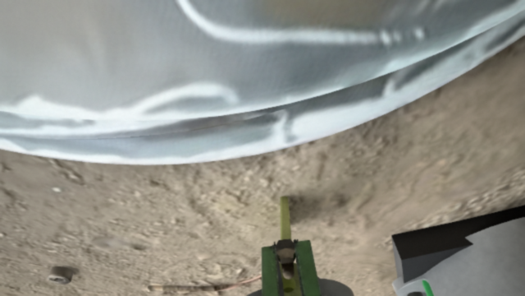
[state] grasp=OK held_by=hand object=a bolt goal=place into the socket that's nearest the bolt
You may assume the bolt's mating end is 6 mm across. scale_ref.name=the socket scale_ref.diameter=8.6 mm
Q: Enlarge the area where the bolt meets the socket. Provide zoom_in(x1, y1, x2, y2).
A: zoom_in(250, 196, 350, 296)
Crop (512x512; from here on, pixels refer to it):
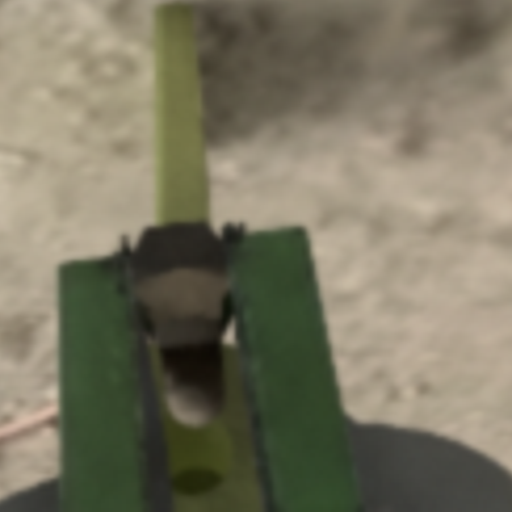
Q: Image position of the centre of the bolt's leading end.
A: (196, 400)
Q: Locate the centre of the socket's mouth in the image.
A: (190, 451)
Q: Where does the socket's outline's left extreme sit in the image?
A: (147, 457)
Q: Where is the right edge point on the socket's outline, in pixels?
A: (232, 446)
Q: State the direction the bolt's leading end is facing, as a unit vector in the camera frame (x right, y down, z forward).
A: [0.11, 0.74, 0.66]
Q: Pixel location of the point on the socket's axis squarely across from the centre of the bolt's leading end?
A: (188, 441)
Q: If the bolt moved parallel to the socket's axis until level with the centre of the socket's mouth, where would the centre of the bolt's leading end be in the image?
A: (197, 410)
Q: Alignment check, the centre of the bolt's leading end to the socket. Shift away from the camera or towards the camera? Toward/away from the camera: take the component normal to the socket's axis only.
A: Towards
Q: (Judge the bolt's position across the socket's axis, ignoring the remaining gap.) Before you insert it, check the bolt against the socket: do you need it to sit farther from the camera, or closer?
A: Closer
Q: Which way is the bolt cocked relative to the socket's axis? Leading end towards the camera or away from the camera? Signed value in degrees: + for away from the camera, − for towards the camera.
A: -3
